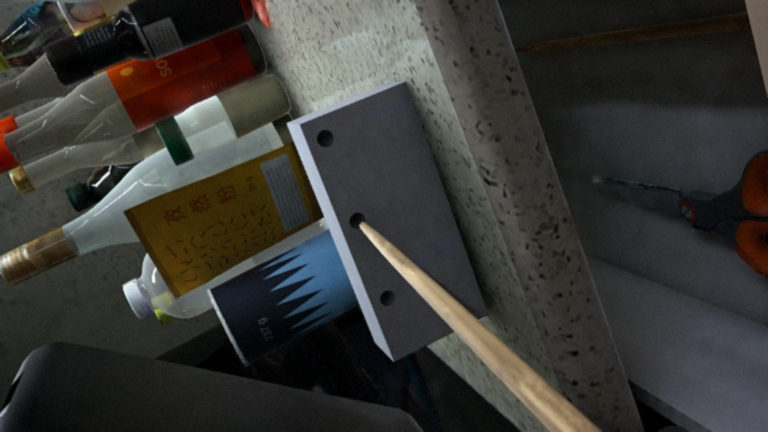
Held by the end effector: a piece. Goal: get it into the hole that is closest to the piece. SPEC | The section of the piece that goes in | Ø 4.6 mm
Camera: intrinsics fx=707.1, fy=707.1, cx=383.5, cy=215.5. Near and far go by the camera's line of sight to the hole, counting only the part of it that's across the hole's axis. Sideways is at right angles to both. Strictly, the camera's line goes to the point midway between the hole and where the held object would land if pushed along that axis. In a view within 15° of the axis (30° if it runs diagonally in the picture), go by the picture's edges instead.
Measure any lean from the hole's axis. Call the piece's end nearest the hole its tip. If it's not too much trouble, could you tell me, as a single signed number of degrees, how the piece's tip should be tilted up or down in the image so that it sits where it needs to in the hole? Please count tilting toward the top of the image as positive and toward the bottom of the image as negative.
-5°
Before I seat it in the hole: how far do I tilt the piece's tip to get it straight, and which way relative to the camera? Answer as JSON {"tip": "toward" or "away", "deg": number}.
{"tip": "toward", "deg": 2}
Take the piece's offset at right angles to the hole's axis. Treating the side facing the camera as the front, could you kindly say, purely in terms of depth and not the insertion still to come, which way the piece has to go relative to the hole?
Toward the front
